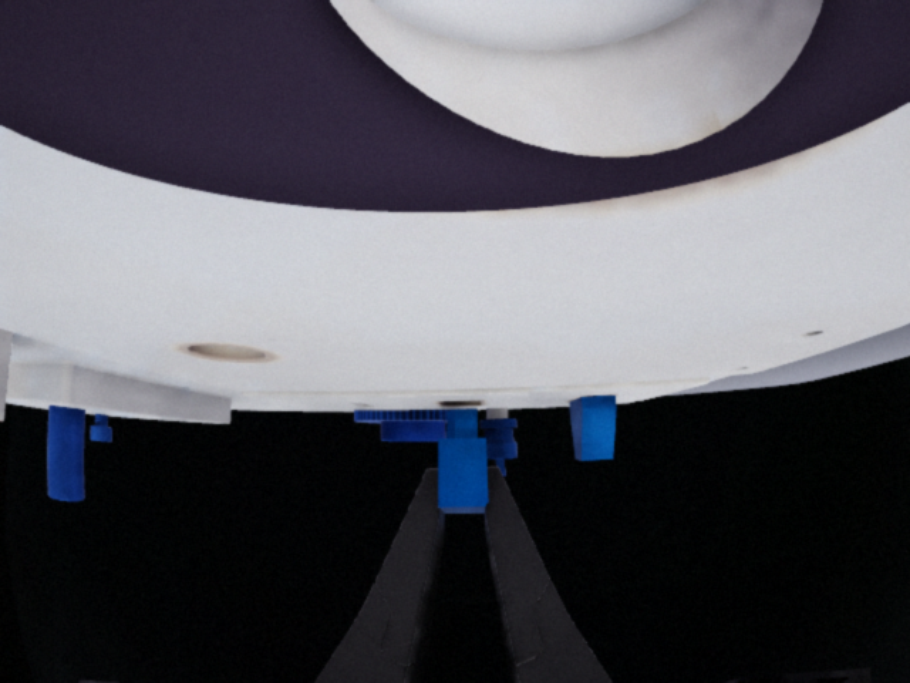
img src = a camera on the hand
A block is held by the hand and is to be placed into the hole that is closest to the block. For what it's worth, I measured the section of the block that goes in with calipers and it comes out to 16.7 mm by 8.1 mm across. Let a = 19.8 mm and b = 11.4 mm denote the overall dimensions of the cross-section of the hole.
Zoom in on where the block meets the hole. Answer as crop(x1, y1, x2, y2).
crop(380, 360, 540, 520)
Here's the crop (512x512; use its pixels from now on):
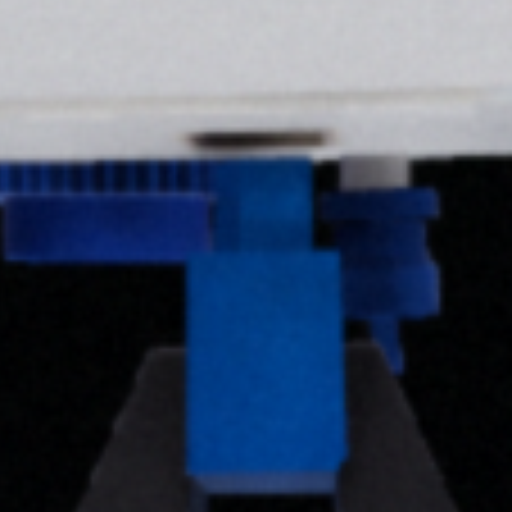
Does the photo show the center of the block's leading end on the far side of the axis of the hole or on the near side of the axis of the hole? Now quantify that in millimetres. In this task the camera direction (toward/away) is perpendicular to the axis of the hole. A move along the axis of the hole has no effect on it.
Unclear from this view: probably between 12.0 mm to the near side and 11.0 mm to the far side. A closer look or another angle would help.
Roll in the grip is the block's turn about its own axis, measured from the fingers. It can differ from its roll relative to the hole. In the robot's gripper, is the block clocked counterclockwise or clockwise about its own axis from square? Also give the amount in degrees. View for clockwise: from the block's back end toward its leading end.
3° clockwise
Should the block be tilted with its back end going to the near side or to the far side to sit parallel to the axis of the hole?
far side
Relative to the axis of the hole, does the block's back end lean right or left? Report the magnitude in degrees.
0°
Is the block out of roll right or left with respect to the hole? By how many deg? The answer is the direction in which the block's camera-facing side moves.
4° right
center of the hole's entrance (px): (258, 140)
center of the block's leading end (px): (262, 186)
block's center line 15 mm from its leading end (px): (265, 356)
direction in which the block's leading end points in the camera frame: [-0.01, -0.89, 0.45]
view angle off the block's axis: 73°
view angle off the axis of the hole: 86°
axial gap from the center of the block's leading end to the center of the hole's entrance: 4.0 mm
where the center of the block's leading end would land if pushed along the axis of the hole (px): (261, 141)
